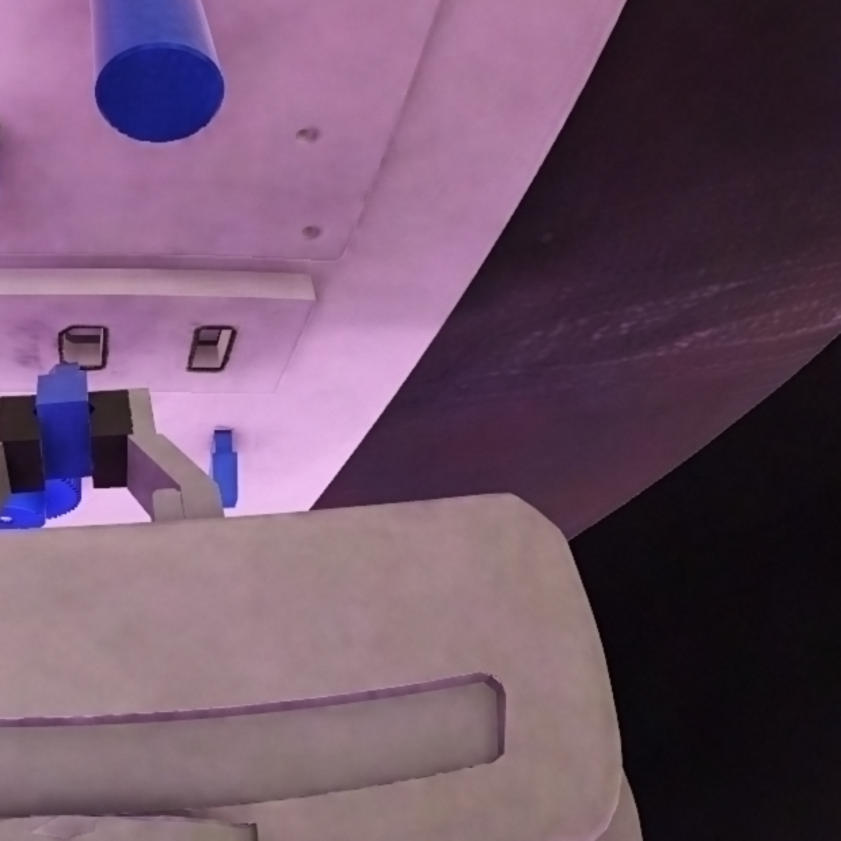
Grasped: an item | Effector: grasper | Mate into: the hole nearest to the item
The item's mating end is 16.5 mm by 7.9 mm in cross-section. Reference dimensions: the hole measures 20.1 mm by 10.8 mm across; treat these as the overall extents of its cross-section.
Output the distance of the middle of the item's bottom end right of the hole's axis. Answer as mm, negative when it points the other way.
-5
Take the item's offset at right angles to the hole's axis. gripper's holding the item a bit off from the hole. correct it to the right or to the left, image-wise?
to the right
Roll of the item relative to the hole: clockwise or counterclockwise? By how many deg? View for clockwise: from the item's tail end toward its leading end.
counterclockwise, 5.0°
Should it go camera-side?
No.
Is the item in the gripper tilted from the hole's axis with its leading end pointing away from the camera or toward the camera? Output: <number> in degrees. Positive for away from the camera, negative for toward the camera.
32.0
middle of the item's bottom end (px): (66, 391)
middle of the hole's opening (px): (83, 348)
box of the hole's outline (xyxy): [64, 328, 103, 367]
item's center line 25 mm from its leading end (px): (66, 440)
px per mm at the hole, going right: 3.5
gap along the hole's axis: 18 mm
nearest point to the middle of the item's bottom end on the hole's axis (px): (83, 404)
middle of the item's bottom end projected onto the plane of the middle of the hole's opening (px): (66, 334)
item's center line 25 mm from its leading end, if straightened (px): (65, 478)
